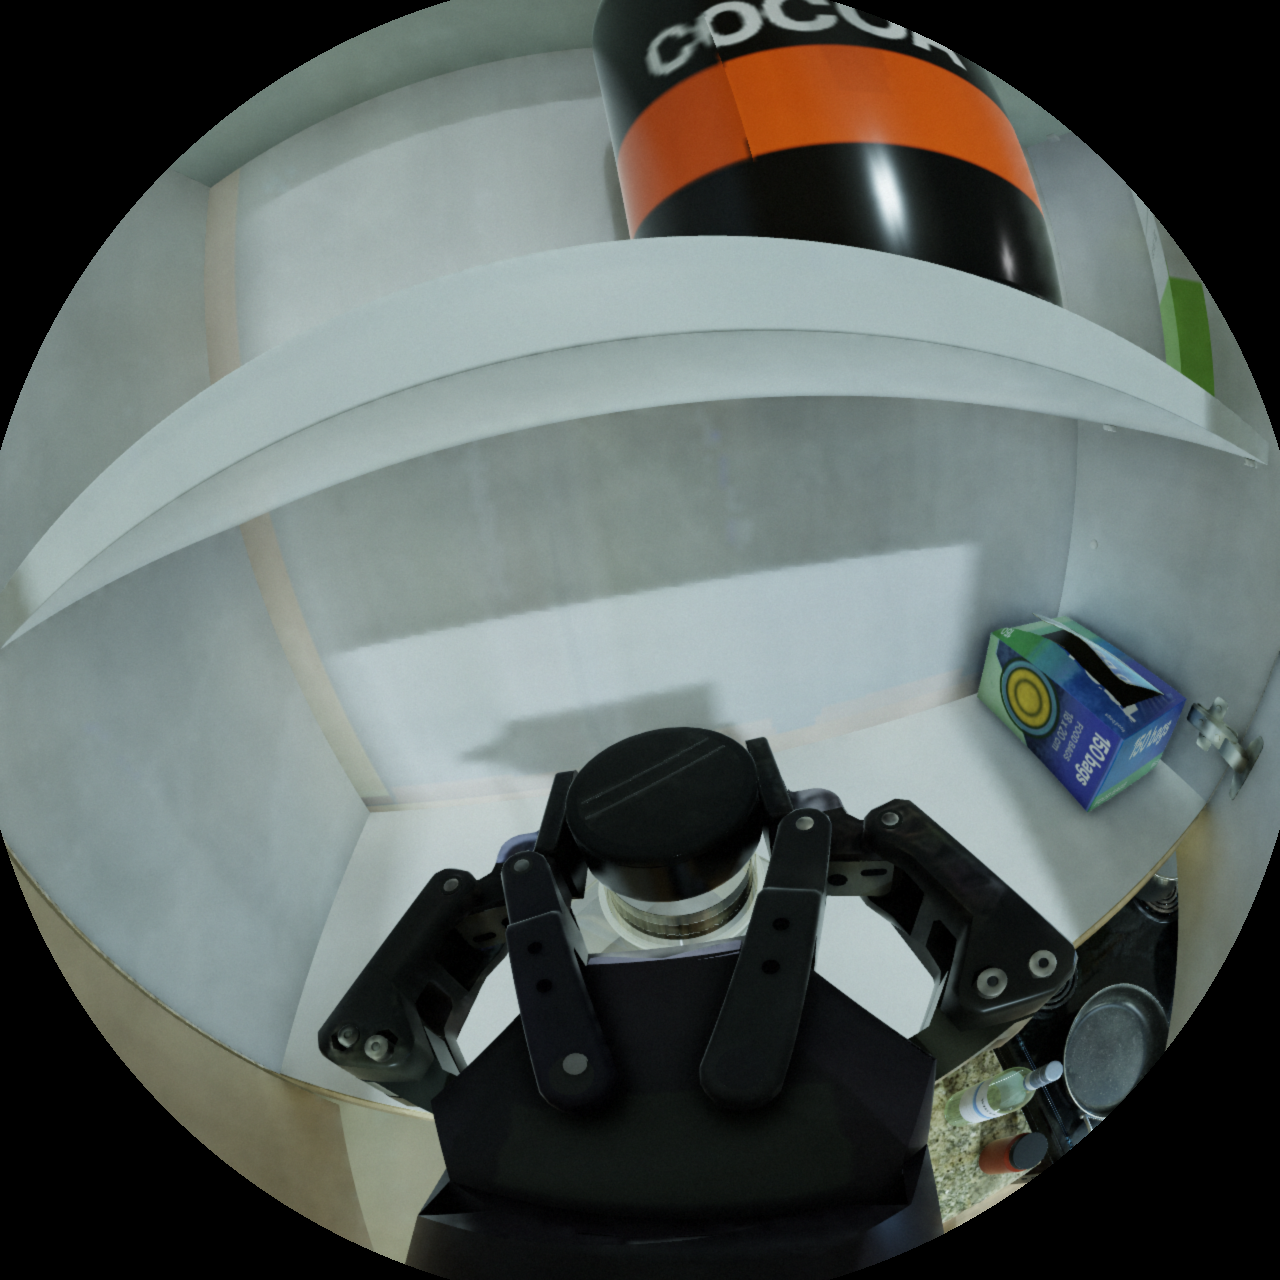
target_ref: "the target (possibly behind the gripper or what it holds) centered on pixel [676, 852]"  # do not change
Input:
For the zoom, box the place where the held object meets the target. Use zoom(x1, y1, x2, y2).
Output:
zoom(540, 710, 840, 1010)
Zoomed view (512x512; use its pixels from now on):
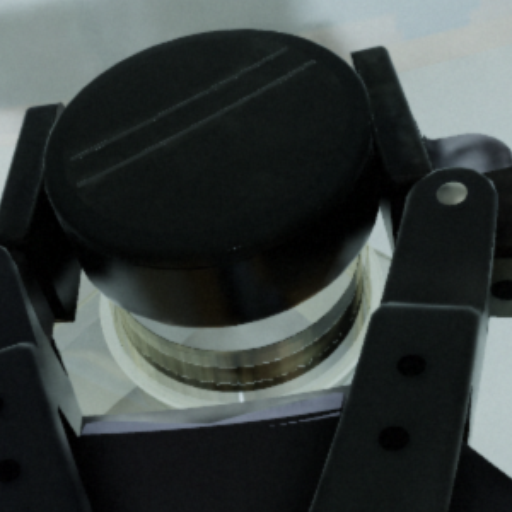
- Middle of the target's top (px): (232, 243)
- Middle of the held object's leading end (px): (224, 202)
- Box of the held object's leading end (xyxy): [74, 102, 380, 330]
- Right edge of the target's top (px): (364, 218)
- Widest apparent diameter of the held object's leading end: 311 px
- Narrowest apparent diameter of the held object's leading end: 221 px
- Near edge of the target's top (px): (251, 357)
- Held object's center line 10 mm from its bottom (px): (213, 163)
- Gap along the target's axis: 9.2 mm
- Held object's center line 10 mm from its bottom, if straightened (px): (218, 165)
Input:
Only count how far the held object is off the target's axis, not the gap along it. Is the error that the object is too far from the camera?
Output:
Yes
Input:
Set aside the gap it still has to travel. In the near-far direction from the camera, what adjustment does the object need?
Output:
Move it nearer the camera.
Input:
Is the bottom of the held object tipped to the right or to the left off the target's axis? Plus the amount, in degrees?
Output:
4 degrees right
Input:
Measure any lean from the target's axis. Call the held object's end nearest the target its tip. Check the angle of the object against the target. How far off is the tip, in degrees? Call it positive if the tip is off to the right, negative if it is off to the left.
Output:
+4°
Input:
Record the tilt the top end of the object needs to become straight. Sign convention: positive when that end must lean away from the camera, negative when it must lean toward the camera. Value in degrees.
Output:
-3°
